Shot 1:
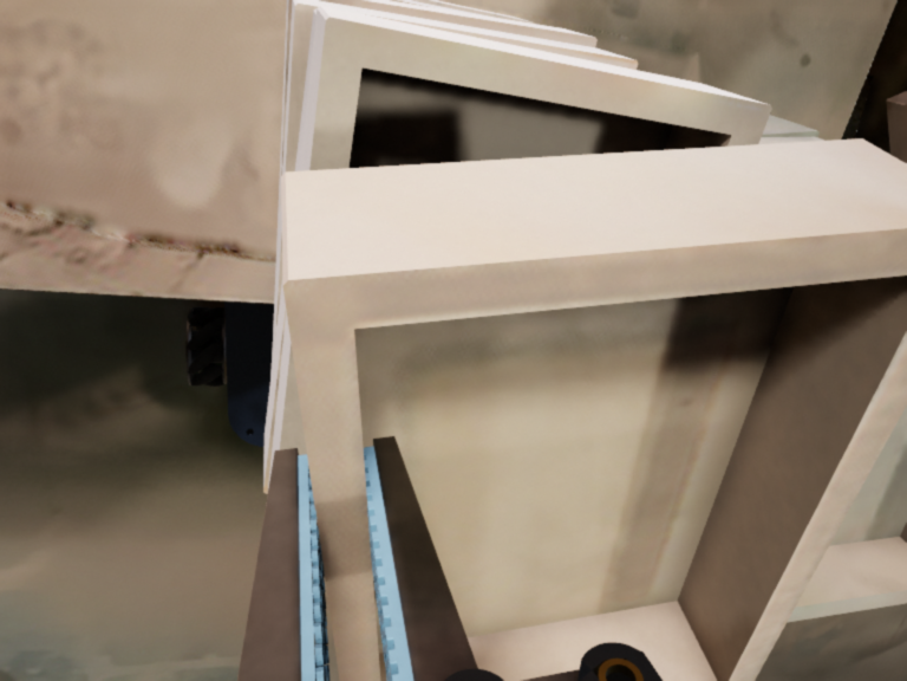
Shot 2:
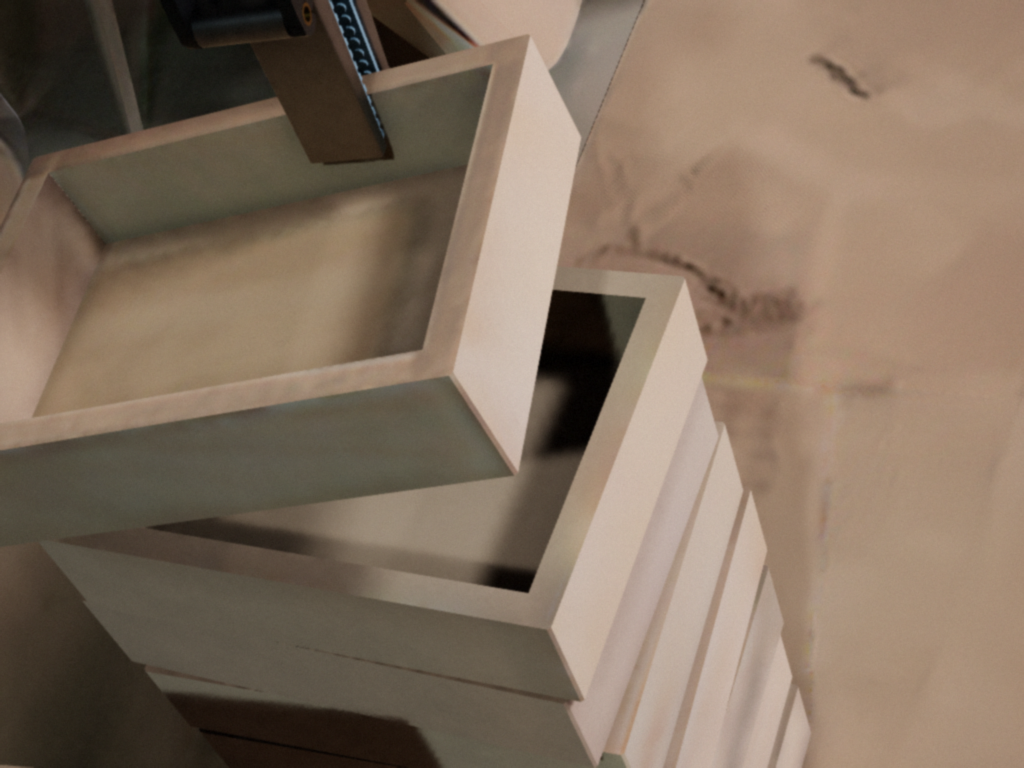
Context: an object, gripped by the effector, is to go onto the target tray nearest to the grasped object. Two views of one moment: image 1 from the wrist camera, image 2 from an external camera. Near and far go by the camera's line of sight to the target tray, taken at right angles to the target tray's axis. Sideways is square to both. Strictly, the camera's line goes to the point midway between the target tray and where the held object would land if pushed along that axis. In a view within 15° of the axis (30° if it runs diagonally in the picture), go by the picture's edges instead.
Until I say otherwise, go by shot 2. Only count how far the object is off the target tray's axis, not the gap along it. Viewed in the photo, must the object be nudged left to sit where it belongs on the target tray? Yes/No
No
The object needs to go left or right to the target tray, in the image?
Right
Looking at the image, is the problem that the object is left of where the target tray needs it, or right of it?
It's left of it.
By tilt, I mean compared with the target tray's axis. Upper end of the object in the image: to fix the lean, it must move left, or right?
right
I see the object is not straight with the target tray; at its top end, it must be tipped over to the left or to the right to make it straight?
It must be tipped to the right.
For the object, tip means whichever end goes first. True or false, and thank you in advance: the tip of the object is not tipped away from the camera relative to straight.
True
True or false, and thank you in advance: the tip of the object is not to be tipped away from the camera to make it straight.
False
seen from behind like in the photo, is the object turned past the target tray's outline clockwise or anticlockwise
anticlockwise
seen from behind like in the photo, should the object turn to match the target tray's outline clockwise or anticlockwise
clockwise
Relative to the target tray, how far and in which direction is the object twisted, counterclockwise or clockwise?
It's twisted 12° counterclockwise.
